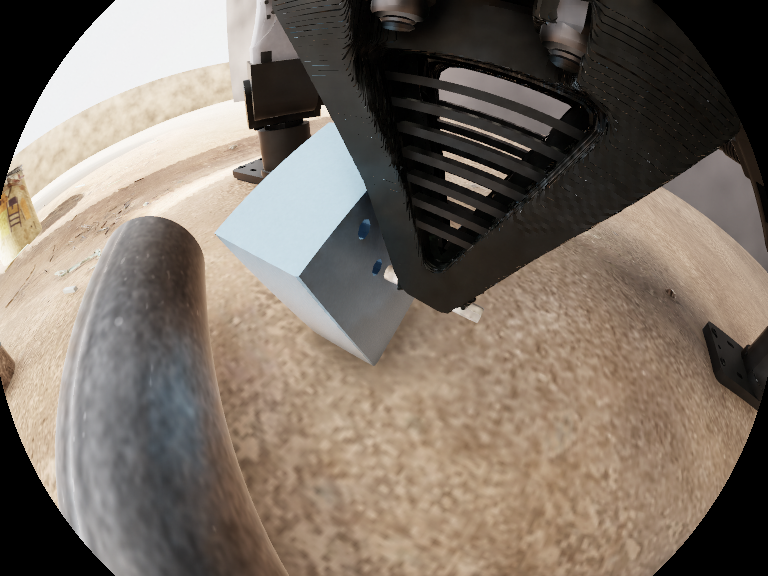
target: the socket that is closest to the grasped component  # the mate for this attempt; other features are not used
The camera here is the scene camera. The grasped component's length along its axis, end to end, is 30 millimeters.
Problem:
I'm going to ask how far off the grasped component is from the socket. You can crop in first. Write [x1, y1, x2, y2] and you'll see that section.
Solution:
[320, 210, 420, 310]
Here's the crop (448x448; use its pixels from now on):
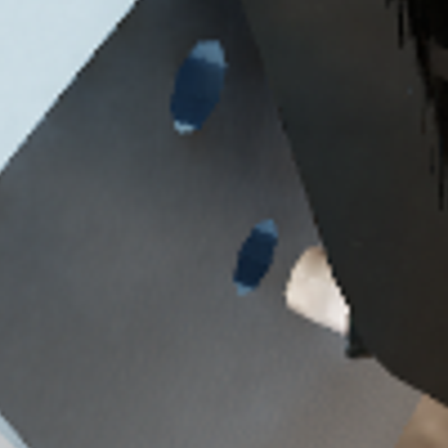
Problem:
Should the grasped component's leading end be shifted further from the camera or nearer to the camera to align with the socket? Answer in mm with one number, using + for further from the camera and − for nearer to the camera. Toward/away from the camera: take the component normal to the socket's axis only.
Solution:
0
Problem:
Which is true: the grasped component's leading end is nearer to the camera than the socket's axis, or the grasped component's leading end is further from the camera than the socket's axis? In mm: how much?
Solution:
0 mm
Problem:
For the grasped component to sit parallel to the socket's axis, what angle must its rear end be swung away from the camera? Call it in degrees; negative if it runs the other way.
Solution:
-4
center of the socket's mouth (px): (256, 257)
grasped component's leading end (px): (300, 274)
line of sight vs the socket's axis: 66 deg
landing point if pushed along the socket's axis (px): (257, 257)
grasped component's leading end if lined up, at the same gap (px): (298, 274)
